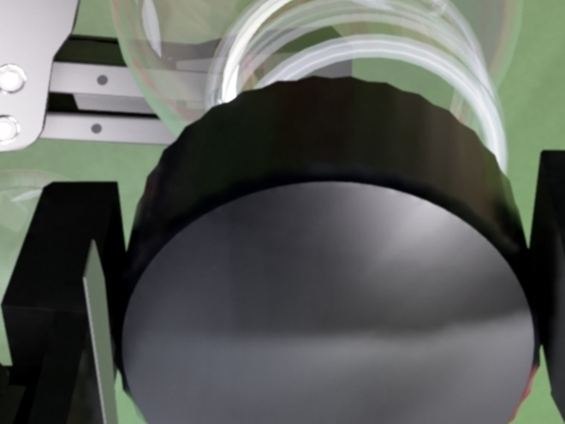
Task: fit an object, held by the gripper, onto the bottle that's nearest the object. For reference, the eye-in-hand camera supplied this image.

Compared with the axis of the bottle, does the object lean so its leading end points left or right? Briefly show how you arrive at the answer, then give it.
Leading end at (328, 248)
10 mm back along its center line: (328, 306)
If it were straight, that would be at (338, 300)
The difference has a component of 11.3 px left
At about 10.25 px/mm, that's 11.3 / 10.25 = 1.1 mm
Its tail end leans asin(1.1 / 10) = 6° that way, so its leading end points right
Final answer: Right
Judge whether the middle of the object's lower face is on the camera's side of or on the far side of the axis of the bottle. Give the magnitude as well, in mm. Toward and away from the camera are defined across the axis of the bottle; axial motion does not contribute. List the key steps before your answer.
Leading end at (328, 248), bottle at (368, 175)
Gap along the axis ≈ 16.2 mm
Pushed straight on, it lands at (313, 177)
Its miss has a component of 10.4 px towards the camera
Scale that way ≈ 7.66 px/mm
Offset = 10.4 / 7.66 = 1.4 mm
Final answer: Camera's side, 1.4 mm
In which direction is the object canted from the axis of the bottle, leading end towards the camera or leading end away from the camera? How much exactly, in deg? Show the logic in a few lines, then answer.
If it were straight, the object would be seen about 31° from end-on
It's seen about 34° from end-on
Its tail end leans 34 - 31 = 3° away from the camera, so its leading end points towards the camera
Final answer: Towards, 3°
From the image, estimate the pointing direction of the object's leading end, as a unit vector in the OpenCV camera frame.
[-0.03, -0.53, 0.84]
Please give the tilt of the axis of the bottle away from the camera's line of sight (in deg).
28°
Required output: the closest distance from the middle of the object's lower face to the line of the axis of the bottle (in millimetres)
6.4 mm
